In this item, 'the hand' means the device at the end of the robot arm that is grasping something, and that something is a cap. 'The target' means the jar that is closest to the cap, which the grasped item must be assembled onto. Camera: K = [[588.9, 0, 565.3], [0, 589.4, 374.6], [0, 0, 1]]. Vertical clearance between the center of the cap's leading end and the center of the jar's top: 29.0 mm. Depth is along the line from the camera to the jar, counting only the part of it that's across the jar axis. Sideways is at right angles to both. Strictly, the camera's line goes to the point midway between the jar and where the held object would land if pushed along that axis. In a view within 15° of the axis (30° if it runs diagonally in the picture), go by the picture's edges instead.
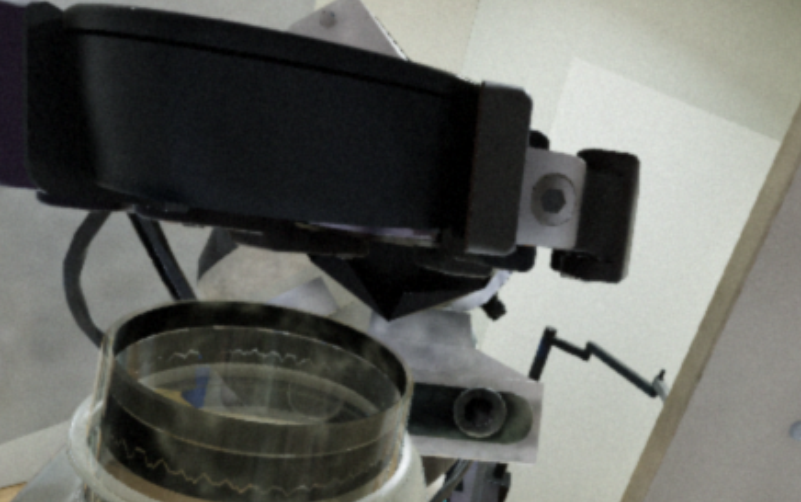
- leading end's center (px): (308, 196)
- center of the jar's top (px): (276, 354)
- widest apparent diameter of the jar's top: 316 px
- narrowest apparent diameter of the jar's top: 126 px
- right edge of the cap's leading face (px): (480, 216)
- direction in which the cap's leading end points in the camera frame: [-0.15, 0.93, 0.33]
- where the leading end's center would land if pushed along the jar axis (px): (278, 362)
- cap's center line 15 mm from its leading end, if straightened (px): (326, 96)
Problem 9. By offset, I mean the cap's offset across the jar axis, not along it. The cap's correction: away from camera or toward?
Away from the camera.
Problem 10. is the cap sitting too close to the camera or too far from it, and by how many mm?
too close to the camera, 2.8 mm
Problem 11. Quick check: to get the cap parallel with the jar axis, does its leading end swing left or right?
left
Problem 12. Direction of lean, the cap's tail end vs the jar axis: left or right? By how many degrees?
left, 9°
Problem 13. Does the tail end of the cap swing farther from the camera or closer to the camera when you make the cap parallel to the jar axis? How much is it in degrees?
closer, 6°
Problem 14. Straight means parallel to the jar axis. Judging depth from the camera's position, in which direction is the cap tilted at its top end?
Away from the camera's position
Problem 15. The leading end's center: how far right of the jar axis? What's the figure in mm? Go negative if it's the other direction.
+0.6
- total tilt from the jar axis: 11°
